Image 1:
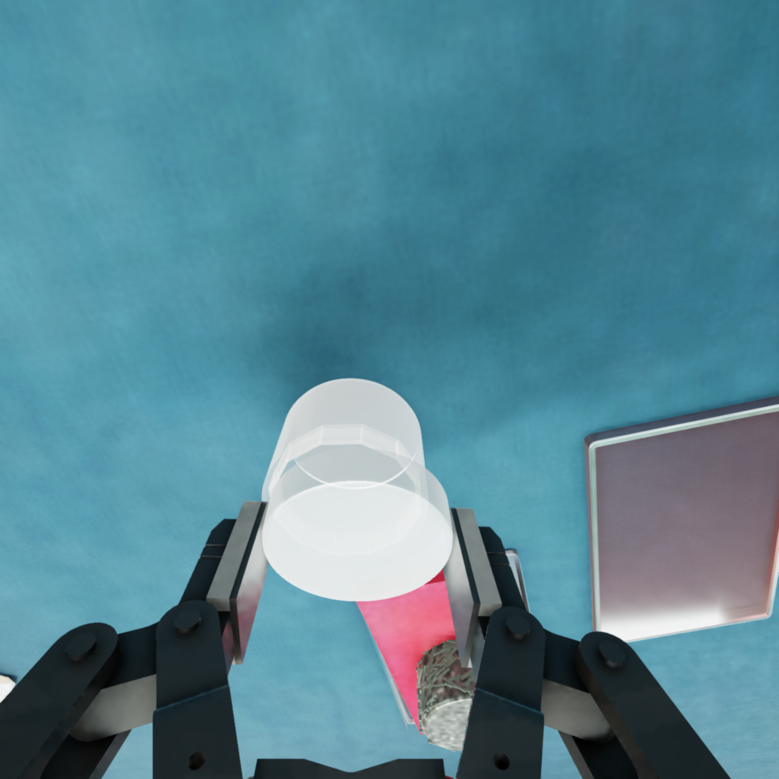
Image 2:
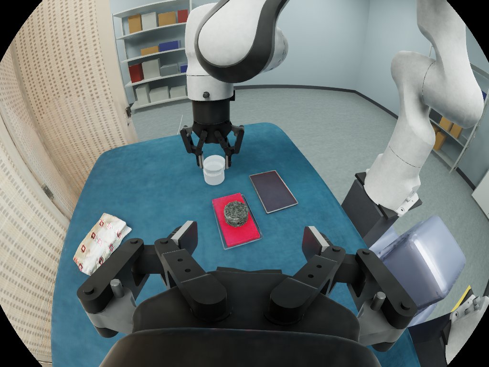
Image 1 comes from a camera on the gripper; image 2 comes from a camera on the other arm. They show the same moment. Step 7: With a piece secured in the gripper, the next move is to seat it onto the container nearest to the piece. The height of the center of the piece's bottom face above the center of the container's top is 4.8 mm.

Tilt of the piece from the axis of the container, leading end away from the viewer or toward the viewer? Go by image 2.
Away

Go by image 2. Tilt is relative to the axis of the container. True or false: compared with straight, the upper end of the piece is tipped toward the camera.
True

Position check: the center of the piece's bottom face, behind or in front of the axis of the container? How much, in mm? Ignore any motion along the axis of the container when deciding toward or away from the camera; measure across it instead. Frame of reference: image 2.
In front, 1.1 mm

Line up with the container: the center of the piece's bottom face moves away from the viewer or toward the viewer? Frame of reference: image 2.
Away
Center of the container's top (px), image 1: [346, 502]
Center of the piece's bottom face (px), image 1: [359, 514]
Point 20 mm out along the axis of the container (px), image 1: [340, 552]
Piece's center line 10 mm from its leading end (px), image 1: [358, 542]
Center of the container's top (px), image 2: [213, 167]
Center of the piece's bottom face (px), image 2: [214, 166]
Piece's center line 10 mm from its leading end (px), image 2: [214, 163]
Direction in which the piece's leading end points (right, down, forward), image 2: [-0.03, 0.64, 0.77]
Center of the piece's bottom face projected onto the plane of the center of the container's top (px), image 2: [215, 167]
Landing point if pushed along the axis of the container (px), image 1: [360, 503]
